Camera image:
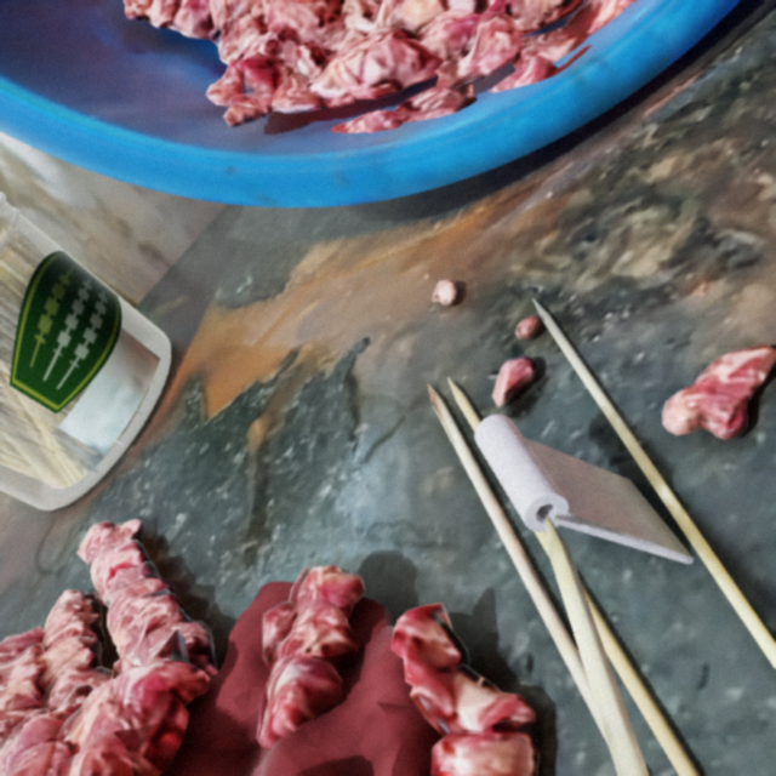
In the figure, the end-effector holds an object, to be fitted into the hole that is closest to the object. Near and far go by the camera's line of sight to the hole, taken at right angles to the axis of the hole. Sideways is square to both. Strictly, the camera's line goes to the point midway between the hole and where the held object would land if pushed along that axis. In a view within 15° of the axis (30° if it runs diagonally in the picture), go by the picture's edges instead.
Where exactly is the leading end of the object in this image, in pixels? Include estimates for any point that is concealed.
[547, 516]

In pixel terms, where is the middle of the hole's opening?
[546, 513]

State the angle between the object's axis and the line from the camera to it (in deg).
32°

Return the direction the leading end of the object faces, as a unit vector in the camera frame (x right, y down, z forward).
[-0.01, -0.37, 0.93]

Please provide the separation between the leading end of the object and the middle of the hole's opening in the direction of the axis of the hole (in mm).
1.2 mm

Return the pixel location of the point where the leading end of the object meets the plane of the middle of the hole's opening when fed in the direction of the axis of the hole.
[545, 513]

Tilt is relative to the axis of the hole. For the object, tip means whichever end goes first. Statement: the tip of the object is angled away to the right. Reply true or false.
true

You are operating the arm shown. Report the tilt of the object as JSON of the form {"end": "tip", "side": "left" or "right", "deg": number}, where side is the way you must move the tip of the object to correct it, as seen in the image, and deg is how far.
{"end": "tip", "side": "left", "deg": 7}

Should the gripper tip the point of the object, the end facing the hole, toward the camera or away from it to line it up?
Toward the camera

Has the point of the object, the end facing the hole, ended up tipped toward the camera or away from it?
Away from it

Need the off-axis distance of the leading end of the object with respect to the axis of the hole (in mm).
0.3 mm

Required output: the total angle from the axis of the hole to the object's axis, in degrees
16°
